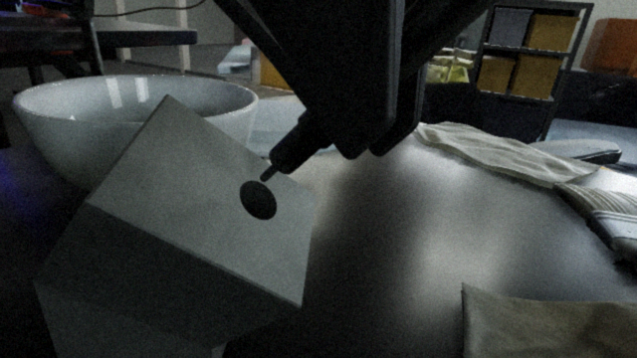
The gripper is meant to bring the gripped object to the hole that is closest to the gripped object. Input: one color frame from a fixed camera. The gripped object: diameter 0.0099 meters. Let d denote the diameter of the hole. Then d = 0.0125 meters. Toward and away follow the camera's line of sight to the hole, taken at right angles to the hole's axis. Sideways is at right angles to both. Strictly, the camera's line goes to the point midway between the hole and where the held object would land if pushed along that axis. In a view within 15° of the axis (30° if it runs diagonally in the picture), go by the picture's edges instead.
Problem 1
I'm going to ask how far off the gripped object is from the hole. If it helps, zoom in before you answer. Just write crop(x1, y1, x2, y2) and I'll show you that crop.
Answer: crop(170, 120, 310, 260)
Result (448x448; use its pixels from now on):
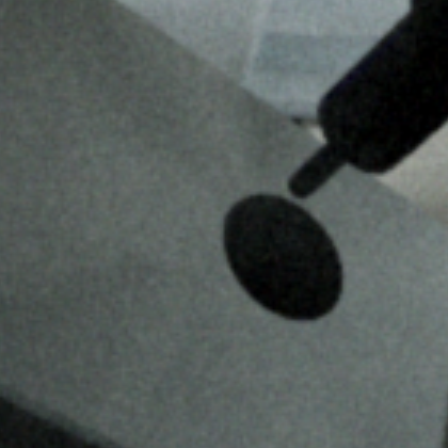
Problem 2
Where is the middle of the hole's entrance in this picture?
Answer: (285, 256)
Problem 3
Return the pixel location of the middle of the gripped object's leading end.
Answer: (294, 191)
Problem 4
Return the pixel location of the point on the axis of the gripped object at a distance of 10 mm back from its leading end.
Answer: (364, 126)
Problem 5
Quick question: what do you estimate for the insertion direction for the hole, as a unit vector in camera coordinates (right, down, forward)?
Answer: [-0.66, 0.49, 0.56]
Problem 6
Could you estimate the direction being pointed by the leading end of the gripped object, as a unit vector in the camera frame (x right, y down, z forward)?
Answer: [-0.64, 0.52, 0.57]
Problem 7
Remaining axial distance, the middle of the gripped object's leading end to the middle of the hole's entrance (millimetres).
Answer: 5.9 mm
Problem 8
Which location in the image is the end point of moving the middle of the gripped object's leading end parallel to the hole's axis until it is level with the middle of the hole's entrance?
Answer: (255, 225)
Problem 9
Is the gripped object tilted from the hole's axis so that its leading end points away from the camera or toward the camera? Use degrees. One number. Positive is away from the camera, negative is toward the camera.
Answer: 0.2
